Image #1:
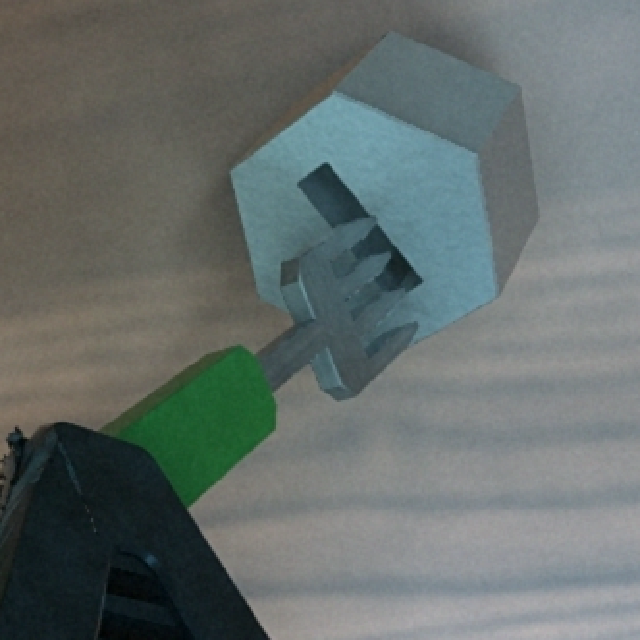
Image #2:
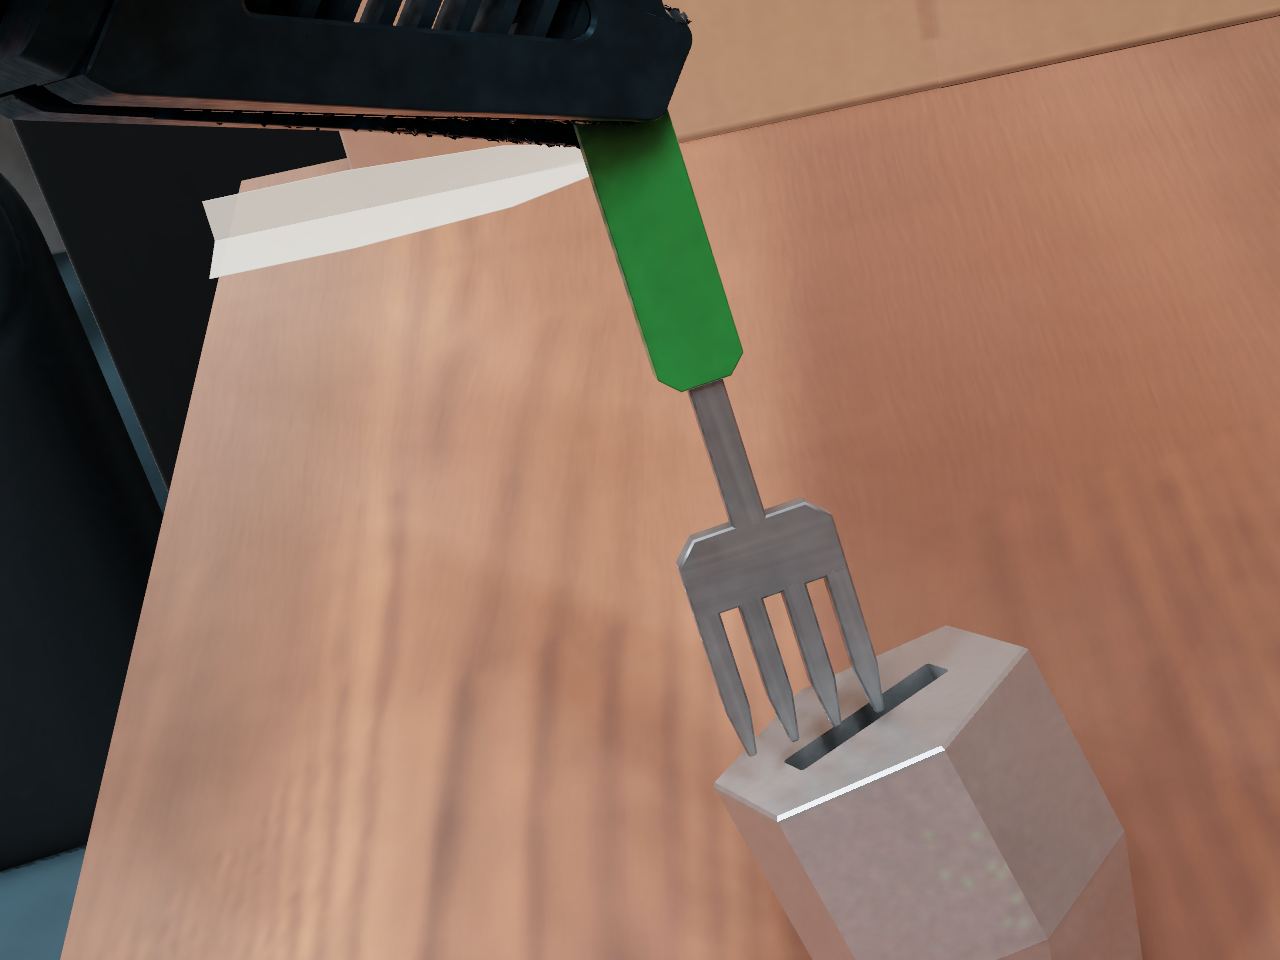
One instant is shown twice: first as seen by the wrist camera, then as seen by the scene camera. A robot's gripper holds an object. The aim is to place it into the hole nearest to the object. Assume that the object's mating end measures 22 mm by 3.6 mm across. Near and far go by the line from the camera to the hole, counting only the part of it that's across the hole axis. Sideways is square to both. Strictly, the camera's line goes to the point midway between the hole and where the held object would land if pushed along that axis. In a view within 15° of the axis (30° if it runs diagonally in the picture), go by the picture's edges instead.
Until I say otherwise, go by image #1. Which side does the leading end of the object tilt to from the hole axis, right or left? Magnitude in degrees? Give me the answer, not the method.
Right, 8.2°

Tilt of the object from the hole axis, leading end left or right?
Right

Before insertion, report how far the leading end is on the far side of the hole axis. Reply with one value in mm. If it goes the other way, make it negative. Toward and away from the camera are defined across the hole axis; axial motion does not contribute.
2

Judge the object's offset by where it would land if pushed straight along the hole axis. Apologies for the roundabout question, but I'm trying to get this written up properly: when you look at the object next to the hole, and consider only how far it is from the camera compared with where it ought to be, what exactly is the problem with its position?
It's too far from the camera

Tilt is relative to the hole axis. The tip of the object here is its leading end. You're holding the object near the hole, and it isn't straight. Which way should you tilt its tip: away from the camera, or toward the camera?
toward

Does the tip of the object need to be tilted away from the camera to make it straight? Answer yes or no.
no

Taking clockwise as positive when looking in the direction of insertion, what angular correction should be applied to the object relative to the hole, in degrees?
-13.7°

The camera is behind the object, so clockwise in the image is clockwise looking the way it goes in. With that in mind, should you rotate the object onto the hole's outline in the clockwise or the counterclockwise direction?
Rotate it in the counterclockwise direction.

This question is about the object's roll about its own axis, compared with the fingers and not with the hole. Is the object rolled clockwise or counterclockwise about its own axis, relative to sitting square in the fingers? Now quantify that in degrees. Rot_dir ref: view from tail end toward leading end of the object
Clockwise, 20.3°

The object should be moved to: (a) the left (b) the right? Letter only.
a
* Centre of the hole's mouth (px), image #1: (359, 232)
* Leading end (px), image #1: (388, 273)
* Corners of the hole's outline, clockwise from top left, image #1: (295, 183), (326, 161), (424, 282), (391, 302)
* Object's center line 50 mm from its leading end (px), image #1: (255, 380)
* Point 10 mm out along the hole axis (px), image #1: (339, 259)
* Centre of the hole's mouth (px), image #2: (865, 715)
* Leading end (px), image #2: (814, 730)
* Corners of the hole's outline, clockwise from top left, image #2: (782, 761), (927, 662), (949, 670), (802, 771)
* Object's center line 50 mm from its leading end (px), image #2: (707, 394)
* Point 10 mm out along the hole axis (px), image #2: (833, 656)
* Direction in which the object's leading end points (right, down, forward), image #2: [0.30, 0.92, 0.24]
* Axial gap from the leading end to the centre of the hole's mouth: 3 mm
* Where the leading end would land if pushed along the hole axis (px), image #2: (824, 747)
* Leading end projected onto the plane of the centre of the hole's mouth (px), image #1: (393, 266)

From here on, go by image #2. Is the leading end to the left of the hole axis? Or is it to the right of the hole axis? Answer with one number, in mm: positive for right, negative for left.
-7

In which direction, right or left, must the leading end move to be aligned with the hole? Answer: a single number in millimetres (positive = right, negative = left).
7

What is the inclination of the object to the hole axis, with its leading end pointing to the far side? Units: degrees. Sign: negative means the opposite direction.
1.2
